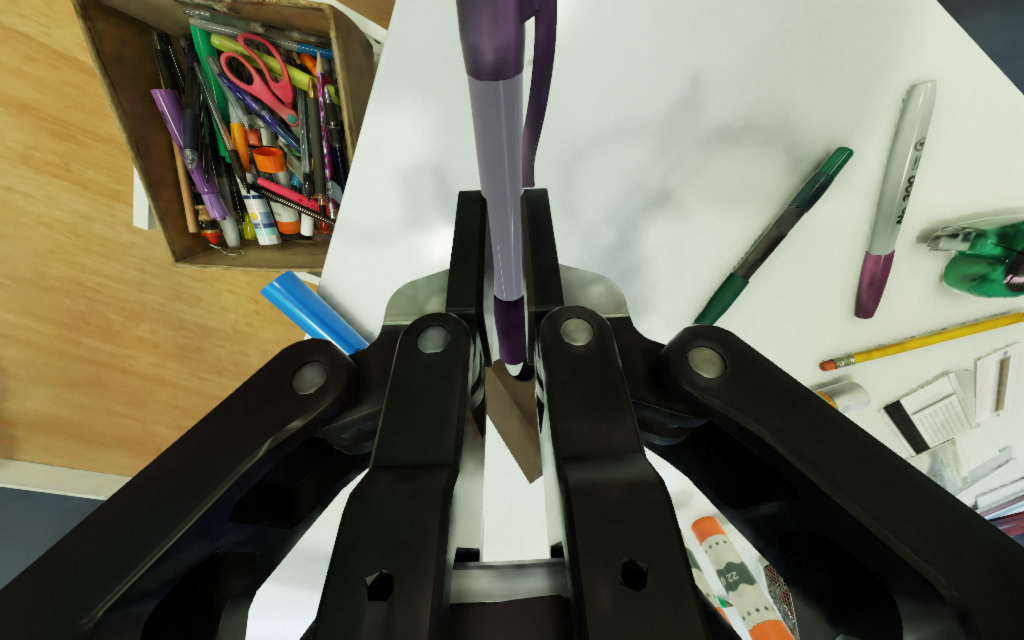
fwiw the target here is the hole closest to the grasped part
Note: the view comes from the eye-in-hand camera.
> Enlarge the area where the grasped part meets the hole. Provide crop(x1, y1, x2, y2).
crop(460, 300, 560, 400)
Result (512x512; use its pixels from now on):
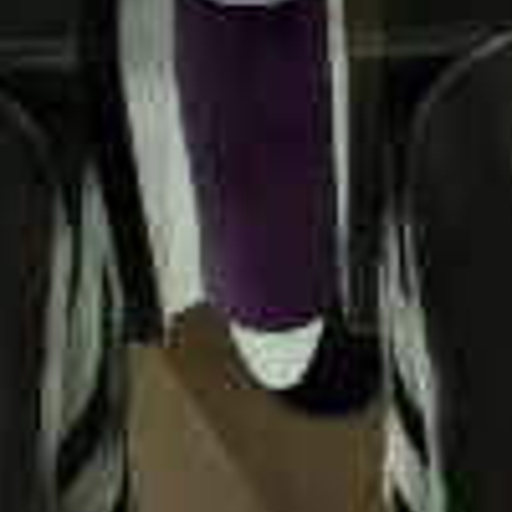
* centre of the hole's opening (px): (322, 353)
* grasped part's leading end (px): (279, 367)
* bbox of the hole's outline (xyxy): [254, 295, 390, 414]
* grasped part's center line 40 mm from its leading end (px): (260, 78)
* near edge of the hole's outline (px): (307, 412)
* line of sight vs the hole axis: 32°
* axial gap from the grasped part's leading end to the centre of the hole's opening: 0.003 m
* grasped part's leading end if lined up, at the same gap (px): (327, 337)
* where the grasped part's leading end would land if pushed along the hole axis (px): (275, 383)
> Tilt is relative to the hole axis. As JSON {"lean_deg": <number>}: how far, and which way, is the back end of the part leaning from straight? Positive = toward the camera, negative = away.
{"lean_deg": 3}
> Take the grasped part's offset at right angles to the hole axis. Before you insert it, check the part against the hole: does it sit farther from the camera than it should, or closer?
Closer
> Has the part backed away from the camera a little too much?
No
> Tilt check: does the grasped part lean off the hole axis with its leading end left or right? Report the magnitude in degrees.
right, 9°
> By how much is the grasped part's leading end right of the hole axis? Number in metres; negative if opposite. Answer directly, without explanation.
-0.003
